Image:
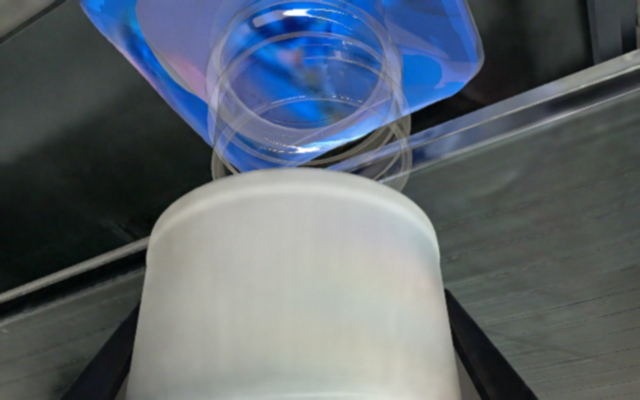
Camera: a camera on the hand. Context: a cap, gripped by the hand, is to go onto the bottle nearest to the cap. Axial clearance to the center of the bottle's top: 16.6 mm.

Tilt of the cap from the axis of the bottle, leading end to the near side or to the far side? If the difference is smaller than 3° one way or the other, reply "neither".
near side
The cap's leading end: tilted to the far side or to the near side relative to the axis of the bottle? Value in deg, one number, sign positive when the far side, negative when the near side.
-4
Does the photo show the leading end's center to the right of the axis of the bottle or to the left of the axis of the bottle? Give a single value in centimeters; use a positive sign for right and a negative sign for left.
-0.29
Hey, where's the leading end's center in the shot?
[295, 258]
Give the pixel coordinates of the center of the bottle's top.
[312, 176]
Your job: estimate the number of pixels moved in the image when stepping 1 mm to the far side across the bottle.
4.2
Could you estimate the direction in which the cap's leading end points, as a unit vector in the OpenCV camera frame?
[-0.03, -0.79, 0.61]
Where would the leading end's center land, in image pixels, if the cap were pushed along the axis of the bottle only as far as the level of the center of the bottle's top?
[294, 177]
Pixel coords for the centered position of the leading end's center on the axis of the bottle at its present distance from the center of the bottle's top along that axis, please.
[315, 257]
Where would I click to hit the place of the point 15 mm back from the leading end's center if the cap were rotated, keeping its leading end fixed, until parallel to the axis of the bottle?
[295, 356]
